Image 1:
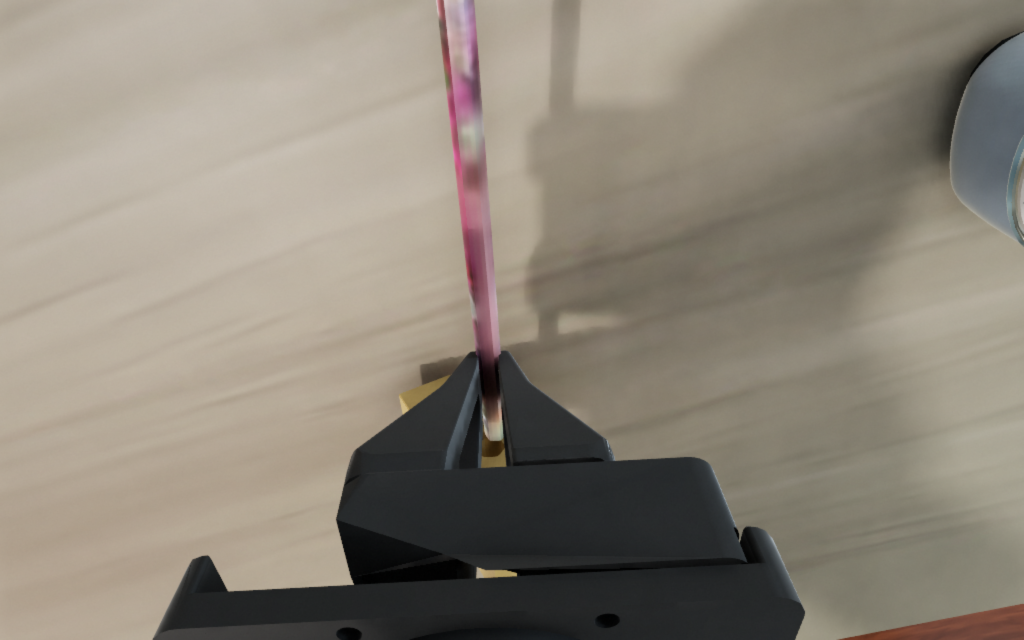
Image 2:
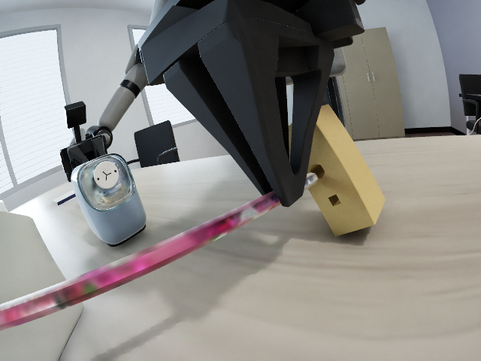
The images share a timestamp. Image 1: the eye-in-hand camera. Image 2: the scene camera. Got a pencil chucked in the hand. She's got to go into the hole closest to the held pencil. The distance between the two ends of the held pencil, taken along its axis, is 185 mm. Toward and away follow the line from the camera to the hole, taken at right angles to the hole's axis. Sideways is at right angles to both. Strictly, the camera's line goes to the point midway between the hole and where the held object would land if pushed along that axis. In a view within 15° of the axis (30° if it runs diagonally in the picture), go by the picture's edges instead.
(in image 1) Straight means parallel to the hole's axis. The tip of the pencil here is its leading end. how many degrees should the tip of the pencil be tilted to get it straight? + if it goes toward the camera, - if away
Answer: +6.9°

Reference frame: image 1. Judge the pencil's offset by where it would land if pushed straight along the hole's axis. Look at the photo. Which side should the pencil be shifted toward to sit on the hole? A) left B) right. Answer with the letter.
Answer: A

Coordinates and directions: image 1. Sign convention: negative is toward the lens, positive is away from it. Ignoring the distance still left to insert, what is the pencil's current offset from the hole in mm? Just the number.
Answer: 3
